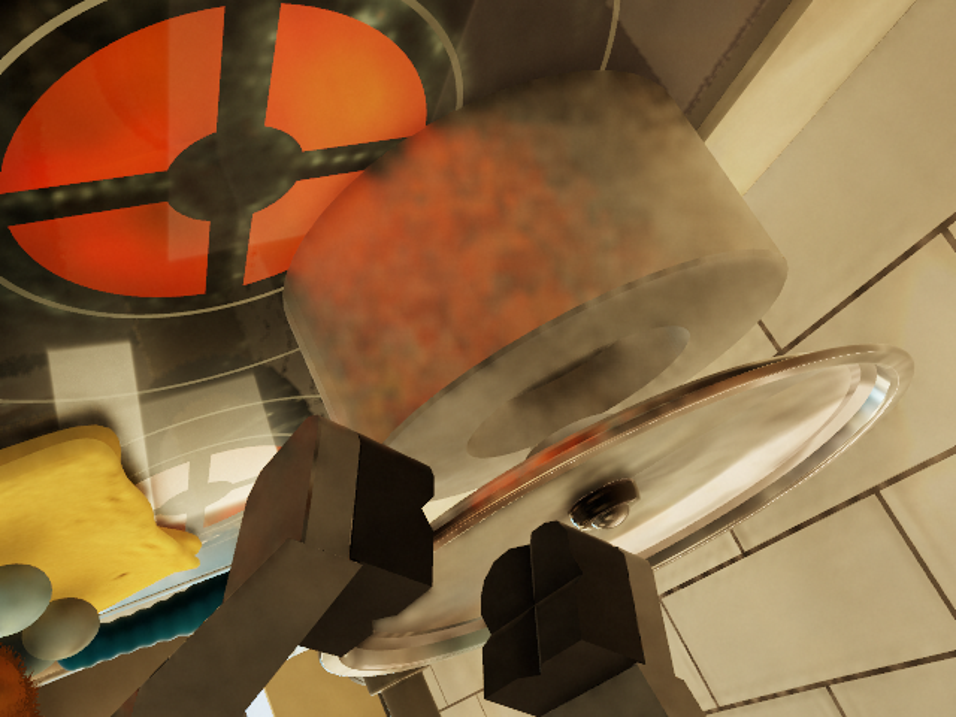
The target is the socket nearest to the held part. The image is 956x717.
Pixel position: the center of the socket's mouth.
(578, 396)
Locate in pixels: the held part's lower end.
(572, 442)
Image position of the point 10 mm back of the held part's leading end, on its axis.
(601, 497)
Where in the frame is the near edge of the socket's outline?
(563, 365)
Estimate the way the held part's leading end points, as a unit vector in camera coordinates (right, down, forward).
[-0.40, -0.80, 0.44]
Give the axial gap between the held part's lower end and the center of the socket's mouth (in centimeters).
0.68
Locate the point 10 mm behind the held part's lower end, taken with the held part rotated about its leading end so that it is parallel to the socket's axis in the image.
(602, 498)
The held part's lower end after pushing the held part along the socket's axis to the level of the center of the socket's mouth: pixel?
(552, 406)
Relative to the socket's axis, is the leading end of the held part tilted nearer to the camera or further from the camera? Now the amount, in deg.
7 deg further
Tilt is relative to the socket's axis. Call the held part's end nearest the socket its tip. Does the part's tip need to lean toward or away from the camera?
It needs to lean toward the camera.
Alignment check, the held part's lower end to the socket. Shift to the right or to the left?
right
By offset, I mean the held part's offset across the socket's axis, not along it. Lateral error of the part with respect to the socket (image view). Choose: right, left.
Left
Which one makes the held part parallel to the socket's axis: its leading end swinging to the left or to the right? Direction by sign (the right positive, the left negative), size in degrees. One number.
0
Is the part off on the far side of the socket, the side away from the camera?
No
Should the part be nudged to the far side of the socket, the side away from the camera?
Yes
